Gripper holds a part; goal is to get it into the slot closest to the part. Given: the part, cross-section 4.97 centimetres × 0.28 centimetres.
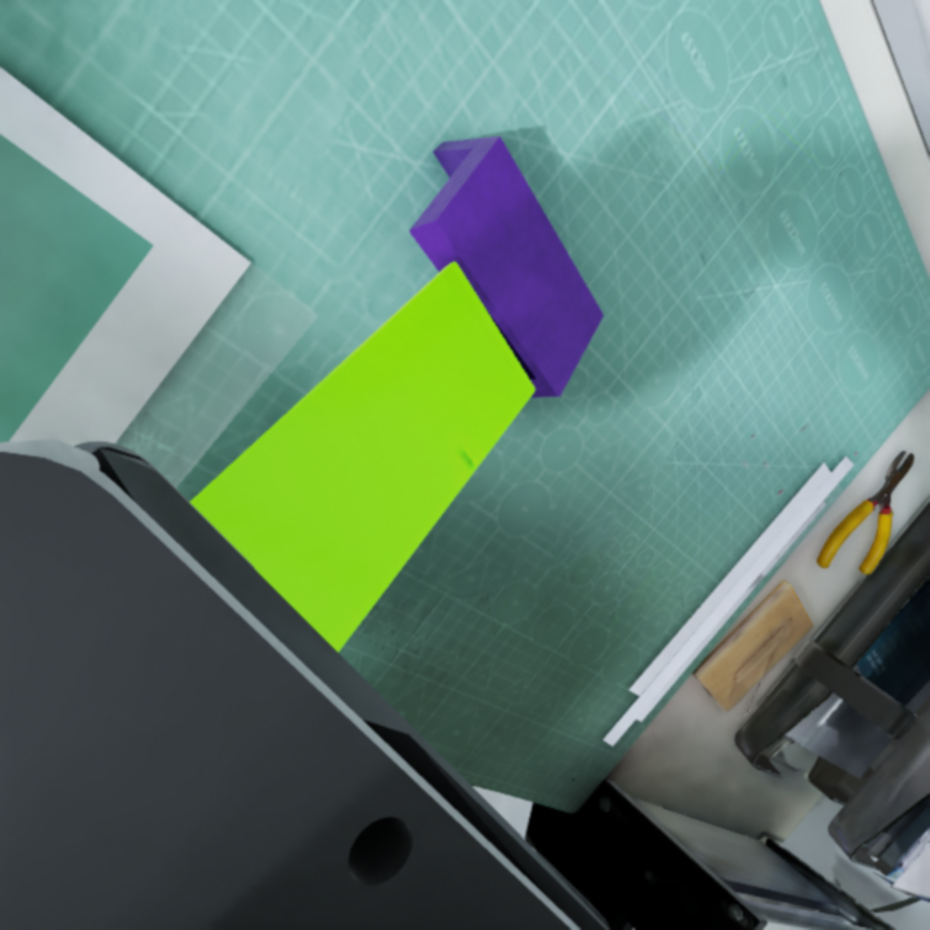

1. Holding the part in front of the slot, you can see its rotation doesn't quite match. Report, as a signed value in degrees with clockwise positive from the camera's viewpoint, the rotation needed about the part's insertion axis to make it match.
+6 degrees
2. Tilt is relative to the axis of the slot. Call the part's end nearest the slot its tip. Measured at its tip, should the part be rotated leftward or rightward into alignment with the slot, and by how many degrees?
Leftward, 7°
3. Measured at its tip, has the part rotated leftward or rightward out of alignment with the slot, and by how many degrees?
Rightward, 7°
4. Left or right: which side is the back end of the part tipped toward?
Left
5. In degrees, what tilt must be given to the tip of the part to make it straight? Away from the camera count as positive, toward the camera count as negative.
-10°
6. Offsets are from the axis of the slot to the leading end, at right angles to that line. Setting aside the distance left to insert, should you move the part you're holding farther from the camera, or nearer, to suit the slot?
Farther
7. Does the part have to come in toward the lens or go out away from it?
out
